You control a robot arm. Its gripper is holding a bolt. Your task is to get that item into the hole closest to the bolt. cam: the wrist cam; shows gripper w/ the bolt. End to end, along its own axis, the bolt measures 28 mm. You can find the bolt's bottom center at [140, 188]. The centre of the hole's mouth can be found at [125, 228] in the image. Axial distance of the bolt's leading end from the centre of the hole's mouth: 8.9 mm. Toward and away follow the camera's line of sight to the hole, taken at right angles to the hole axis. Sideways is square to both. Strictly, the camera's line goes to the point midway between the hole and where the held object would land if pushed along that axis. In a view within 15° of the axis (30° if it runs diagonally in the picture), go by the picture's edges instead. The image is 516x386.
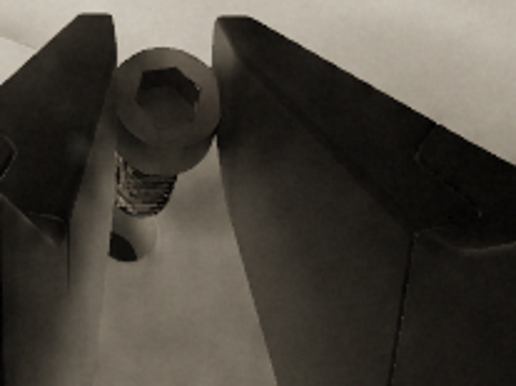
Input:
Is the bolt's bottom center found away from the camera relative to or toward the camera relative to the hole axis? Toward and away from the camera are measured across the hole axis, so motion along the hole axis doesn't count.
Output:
away
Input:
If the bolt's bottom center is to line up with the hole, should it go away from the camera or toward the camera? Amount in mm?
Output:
toward, 2.3 mm
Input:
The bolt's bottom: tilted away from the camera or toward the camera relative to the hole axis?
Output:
away
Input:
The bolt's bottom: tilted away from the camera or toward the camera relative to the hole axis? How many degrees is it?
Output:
away, 3.7 deg
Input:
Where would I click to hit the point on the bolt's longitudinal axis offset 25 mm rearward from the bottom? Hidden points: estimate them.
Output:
[163, 108]
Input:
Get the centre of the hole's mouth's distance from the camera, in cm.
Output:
14.0 cm
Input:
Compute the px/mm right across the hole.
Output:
7.3
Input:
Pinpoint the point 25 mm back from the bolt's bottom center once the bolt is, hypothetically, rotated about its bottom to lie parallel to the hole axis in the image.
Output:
[182, 103]
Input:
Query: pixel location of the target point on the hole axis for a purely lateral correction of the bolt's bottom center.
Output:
[137, 205]
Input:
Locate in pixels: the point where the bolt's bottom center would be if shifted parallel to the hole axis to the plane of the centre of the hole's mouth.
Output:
[127, 212]
